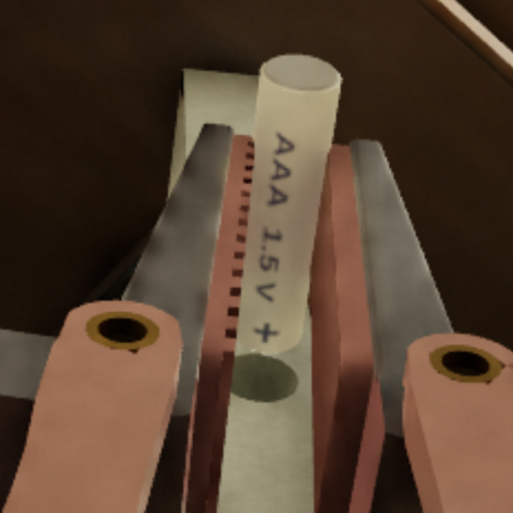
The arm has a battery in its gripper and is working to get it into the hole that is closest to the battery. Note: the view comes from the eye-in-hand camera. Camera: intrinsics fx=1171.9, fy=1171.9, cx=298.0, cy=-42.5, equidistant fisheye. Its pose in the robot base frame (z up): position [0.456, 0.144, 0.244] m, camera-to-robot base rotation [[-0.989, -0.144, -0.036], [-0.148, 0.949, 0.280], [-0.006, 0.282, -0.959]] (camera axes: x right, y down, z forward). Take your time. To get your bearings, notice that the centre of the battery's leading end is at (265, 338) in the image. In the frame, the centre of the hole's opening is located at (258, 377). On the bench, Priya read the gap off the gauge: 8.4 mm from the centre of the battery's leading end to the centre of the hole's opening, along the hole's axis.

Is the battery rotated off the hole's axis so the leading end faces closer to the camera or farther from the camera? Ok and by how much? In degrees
Farther, 4.4°

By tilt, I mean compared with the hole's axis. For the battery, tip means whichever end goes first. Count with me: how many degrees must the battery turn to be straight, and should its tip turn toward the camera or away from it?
4.4 degrees, toward the camera.

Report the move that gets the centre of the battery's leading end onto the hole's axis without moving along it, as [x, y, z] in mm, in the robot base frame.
[-0.1, 0.0, -1.5]

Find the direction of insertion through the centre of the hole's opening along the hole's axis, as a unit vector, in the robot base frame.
[0.00, 1.00, 0.00]

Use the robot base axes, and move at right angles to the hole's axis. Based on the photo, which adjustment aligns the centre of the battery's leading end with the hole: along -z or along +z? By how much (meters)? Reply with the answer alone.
-z, 0.0015 m

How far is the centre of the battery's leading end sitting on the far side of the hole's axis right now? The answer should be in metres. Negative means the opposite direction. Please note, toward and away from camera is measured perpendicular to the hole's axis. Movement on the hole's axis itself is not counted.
-0.0015

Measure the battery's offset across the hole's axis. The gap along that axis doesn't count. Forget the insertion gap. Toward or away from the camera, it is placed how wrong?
Too much toward the camera

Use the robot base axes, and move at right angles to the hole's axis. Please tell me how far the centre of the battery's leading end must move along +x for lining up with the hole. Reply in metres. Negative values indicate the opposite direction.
-0.0001
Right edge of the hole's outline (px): (298, 383)
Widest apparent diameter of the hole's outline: 81 px
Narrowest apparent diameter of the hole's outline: 47 px
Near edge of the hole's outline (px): (254, 401)
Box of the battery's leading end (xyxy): [230, 316, 299, 361]
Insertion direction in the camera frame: [-0.14, 0.95, 0.28]
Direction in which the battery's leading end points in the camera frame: [-0.12, 0.93, 0.35]
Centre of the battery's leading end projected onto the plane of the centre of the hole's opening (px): (257, 383)
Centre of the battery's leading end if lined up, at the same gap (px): (266, 332)
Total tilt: 4.5°
